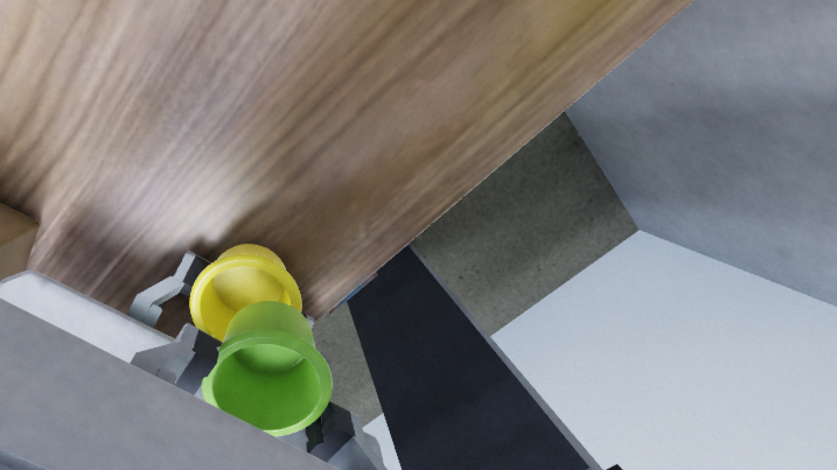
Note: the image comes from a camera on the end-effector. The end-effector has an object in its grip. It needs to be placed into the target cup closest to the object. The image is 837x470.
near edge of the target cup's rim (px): (248, 266)
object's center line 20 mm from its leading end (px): (267, 364)
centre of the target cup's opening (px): (245, 309)
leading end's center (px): (269, 338)
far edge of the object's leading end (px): (266, 373)
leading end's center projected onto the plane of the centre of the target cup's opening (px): (269, 320)
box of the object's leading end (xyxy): [226, 300, 312, 373]
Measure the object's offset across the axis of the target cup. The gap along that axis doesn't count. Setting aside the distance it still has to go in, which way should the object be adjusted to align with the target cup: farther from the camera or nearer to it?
Nearer
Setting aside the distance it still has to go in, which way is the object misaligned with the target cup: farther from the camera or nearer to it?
Farther
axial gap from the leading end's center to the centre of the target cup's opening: 17.9 mm
